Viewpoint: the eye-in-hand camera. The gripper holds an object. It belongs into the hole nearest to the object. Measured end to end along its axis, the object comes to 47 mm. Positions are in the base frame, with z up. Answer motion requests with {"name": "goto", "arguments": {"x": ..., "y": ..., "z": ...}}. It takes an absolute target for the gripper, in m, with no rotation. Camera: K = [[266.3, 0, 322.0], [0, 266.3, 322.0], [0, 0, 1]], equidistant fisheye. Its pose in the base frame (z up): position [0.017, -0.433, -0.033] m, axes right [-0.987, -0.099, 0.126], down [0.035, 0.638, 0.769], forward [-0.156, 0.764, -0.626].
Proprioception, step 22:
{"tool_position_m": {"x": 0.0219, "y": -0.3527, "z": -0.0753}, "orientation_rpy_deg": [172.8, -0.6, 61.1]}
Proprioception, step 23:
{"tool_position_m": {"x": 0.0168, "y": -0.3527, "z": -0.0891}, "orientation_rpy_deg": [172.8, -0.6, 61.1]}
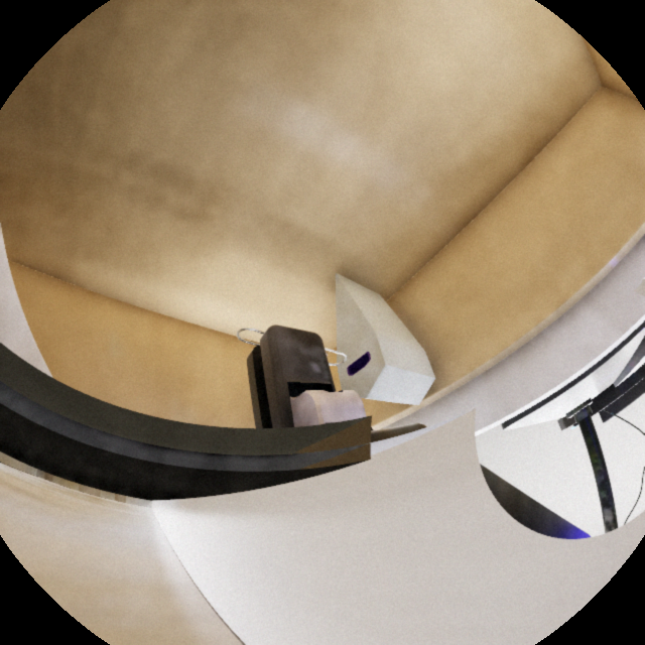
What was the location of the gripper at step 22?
{"x": 0.0219, "y": -0.3527, "z": -0.0753}

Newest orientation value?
[172.8, -0.6, 61.1]

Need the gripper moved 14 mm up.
{"name": "goto", "arguments": {"x": 0.0168, "y": -0.3527, "z": -0.0751}}
